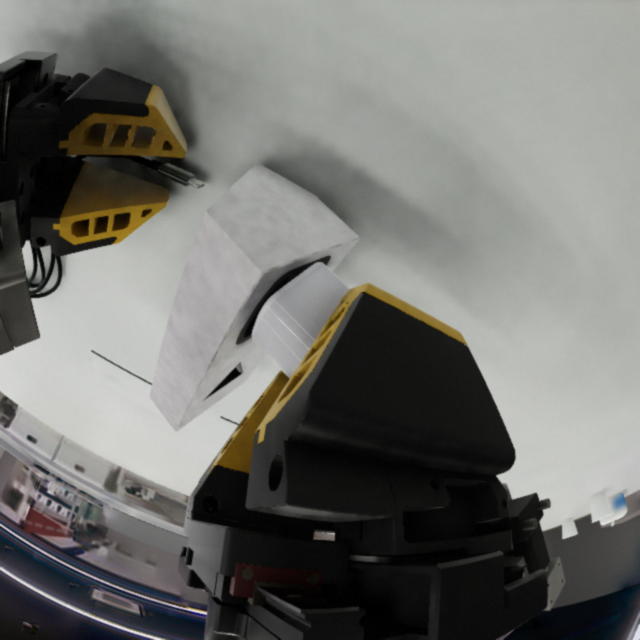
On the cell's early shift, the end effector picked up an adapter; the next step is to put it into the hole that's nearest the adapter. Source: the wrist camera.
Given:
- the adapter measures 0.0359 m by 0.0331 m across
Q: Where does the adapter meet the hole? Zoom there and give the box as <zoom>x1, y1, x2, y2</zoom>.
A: <zoom>160, 170, 350, 360</zoom>
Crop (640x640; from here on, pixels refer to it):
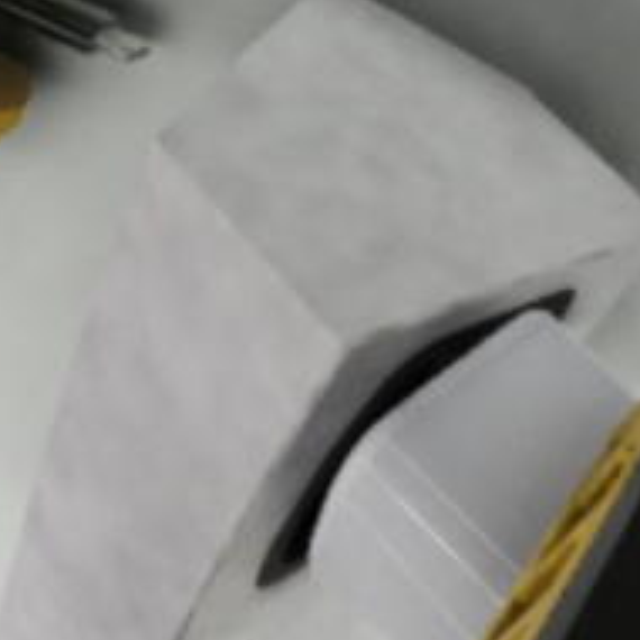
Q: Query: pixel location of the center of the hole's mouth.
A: [415, 439]
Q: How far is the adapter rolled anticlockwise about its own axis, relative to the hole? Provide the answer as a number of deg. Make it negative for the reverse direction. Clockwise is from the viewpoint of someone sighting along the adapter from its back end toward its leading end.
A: +20
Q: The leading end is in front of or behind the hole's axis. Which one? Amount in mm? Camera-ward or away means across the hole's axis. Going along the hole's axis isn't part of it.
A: In front, 16.4 mm
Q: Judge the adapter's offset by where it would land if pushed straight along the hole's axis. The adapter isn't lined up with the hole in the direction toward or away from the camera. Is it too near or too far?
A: Too near
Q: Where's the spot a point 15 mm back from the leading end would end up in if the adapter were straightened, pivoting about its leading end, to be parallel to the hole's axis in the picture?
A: [504, 536]
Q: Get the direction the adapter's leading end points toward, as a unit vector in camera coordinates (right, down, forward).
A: [-0.70, -0.71, 0.08]
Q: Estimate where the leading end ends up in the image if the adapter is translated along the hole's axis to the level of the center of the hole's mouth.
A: [392, 414]
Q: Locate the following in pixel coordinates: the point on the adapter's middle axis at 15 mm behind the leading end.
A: [508, 533]
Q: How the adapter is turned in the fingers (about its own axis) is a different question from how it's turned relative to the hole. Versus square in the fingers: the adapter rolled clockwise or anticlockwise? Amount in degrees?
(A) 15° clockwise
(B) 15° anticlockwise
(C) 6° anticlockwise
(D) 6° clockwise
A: B
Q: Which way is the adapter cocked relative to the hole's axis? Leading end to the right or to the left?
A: Left
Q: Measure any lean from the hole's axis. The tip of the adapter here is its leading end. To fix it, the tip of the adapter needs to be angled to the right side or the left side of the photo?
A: It needs to be angled to the right side.
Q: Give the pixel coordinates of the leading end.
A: [415, 439]
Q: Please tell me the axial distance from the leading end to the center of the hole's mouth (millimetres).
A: 4.0 mm
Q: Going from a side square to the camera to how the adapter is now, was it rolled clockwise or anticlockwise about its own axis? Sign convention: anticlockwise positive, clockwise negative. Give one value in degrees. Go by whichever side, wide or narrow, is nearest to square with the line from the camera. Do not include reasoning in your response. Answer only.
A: -29
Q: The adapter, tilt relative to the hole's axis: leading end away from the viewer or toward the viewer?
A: Toward
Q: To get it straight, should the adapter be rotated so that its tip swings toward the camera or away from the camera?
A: Away from the camera
